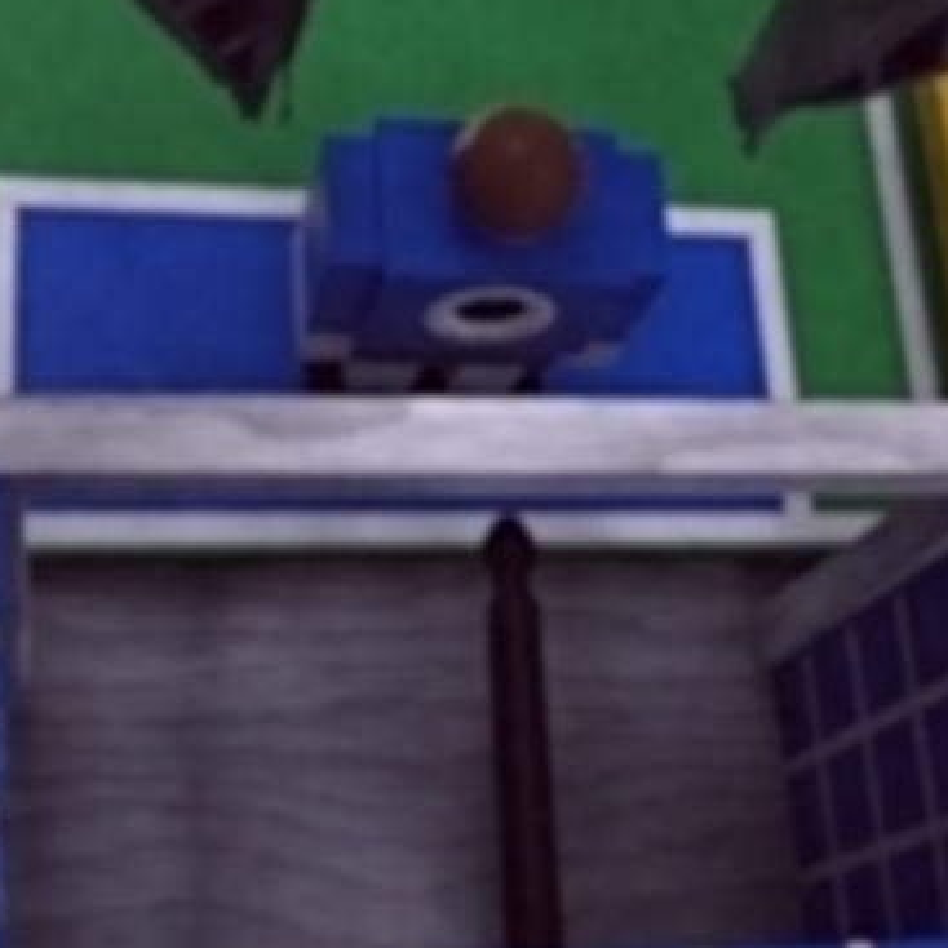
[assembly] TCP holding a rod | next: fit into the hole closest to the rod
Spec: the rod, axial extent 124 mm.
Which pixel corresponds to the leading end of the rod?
[506, 518]
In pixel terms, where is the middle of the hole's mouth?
[490, 315]
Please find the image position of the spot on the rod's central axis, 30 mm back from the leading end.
[528, 854]
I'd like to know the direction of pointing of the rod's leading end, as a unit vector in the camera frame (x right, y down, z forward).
[-0.07, -0.93, 0.35]
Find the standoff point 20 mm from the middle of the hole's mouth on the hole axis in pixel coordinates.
[506, 521]
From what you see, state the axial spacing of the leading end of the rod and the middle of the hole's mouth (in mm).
19.2 mm
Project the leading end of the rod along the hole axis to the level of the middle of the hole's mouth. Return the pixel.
[491, 322]
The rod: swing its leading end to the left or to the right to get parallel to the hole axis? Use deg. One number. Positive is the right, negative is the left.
-1
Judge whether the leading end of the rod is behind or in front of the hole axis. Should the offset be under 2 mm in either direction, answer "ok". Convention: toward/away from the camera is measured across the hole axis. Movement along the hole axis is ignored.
ok
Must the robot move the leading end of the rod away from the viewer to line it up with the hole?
No
